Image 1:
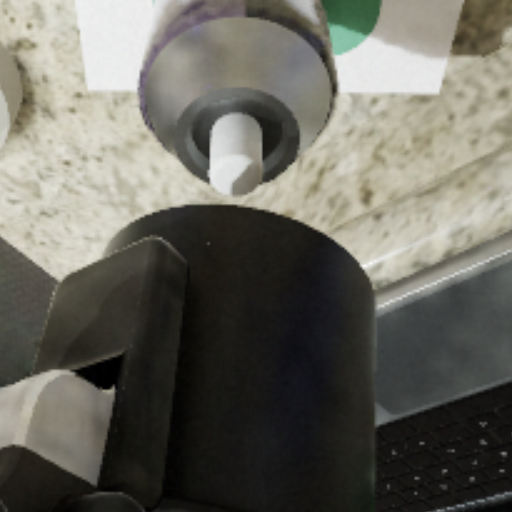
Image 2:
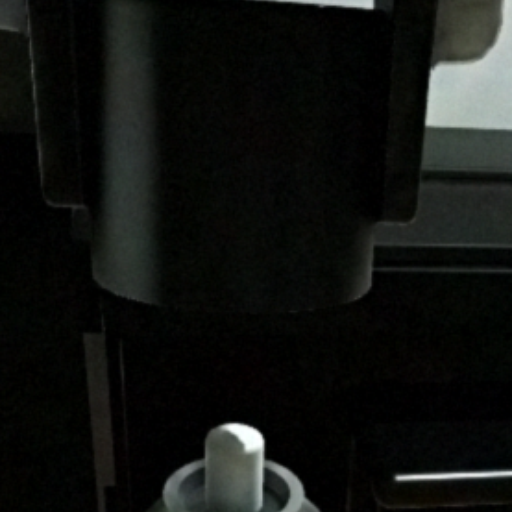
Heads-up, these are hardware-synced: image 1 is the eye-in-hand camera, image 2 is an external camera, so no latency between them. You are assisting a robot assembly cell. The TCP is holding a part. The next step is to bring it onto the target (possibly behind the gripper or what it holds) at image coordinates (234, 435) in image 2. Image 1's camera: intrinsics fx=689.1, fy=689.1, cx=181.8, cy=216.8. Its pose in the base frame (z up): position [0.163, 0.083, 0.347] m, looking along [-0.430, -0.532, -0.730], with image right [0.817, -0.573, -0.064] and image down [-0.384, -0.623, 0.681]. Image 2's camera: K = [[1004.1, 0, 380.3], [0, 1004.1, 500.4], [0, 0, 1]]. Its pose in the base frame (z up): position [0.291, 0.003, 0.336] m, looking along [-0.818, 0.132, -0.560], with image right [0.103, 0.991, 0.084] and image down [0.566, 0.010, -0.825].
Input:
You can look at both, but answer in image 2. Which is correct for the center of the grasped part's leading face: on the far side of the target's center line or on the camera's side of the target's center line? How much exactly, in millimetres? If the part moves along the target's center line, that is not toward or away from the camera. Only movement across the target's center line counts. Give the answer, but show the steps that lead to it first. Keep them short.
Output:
Image 2: leading end at (234, 276), target at (234, 435)
Image 1: leading end at (233, 298), target at (236, 179)
Let g be the gap along the axis, d the offset away from image 2's camera, and s the offset to the right in image 2
s ≈ 0.0 mm
In image 2 it looks 29.8 mm out along the axis: 0.86 g + 0.51 d = 29.8
In image 1 it looks -0.3 mm across the axis (right is positive): -0.84 d - 0.55 s = -0.3
Solving: g = 34.4 mm, d = 0.4 mm
Answer: Far side, 0.4 mm

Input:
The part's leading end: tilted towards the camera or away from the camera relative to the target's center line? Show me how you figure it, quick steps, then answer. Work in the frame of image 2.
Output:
If it were straight, the part would be seen about 68° from end-on
It's seen about 77° from end-on
Its rear end leans 77 - 68 = 9° away from the camera, so its leading end points towards the camera
Answer: Towards

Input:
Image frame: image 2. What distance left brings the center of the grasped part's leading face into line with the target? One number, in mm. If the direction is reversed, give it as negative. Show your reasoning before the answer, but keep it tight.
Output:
Leading end at (234, 276), target at (234, 435)
Gap along the axis ≈ 34.5 mm
Pushed straight on, it lands at (234, 434)
Its miss has a component of 0.2 px left
Scale that way ≈ 4.89 px/mm
Offset = 0.2 / 4.89 = 0.0 mm
Answer: 0.0
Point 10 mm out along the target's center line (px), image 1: (235, 209)
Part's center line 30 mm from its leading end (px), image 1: (207, 452)
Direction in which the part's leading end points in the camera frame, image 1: [0.18, -0.73, 0.66]
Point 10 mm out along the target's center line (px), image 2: (234, 393)
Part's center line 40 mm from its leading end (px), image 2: (235, 43)
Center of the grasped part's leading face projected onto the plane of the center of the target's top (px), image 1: (234, 179)
